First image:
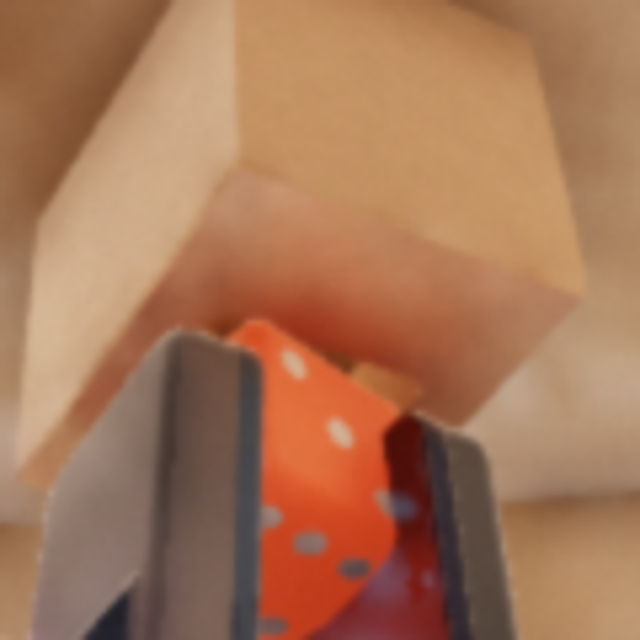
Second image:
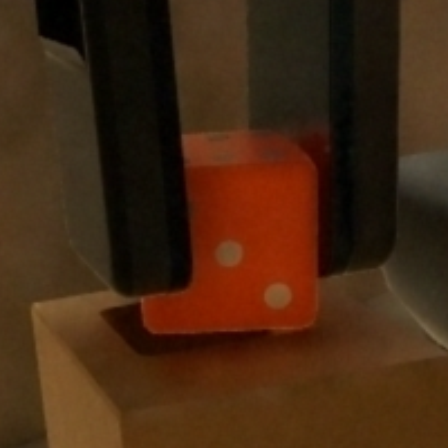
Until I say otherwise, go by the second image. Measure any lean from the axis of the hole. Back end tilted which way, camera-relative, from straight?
Toward the camera.

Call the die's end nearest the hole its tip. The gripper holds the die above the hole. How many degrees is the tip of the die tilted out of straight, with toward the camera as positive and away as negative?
-4°

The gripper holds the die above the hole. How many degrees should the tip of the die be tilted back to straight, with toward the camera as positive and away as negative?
+4°

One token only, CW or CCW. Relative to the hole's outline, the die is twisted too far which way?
CW

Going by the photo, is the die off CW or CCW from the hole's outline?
It's off 14° CW.

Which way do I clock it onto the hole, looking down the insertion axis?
Counterclockwise

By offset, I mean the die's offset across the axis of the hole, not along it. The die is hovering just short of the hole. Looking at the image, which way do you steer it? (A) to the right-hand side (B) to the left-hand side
B

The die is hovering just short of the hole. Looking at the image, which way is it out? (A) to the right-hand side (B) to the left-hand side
A

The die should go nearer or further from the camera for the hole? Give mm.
Further, 1.1 mm.

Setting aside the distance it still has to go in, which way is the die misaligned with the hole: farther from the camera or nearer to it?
Nearer

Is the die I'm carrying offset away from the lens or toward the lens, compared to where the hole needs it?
It's offset toward the lens.

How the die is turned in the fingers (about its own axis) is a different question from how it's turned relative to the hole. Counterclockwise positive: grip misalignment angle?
-13°

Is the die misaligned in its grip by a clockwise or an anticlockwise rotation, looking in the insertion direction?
Clockwise

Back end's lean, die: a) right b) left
a

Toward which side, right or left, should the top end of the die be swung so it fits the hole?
left
